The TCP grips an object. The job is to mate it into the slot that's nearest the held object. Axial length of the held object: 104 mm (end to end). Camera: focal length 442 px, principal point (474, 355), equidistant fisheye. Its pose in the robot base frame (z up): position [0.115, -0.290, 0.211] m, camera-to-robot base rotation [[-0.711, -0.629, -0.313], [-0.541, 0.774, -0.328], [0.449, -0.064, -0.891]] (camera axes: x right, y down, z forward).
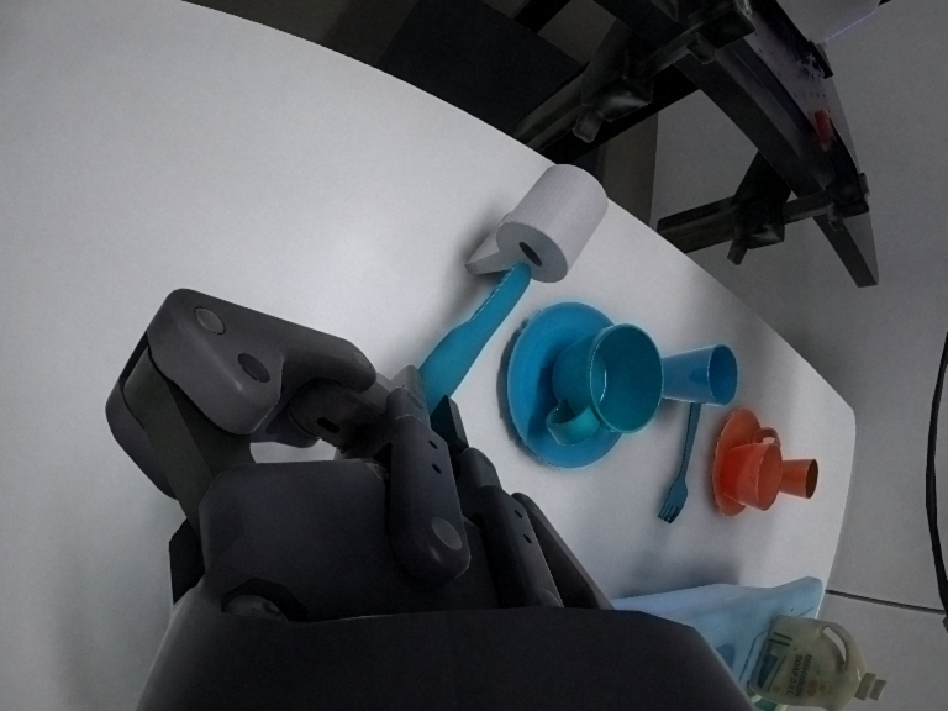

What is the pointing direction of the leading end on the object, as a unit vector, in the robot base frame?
[-0.09, -0.98, -0.17]
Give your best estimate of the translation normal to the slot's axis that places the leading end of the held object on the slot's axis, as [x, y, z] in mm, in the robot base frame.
[4.1, 0.0, 5.5]
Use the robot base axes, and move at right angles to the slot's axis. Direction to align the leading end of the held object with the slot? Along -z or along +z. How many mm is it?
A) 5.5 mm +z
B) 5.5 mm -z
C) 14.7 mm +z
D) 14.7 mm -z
A
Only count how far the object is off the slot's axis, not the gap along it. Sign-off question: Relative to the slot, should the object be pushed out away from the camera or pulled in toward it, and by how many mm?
In toward the camera, 6.5 mm
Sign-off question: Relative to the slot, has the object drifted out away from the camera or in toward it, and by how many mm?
Out away from the camera, 6.5 mm
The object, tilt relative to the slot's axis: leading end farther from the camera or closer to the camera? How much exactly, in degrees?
Farther, 11 deg
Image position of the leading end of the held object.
(527, 266)
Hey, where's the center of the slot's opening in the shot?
(530, 254)
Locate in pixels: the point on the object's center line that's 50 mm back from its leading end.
(471, 340)
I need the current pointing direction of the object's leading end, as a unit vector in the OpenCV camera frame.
[0.51, -0.69, 0.50]
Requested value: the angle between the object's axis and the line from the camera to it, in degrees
46 deg
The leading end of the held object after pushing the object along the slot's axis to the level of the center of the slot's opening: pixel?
(530, 263)
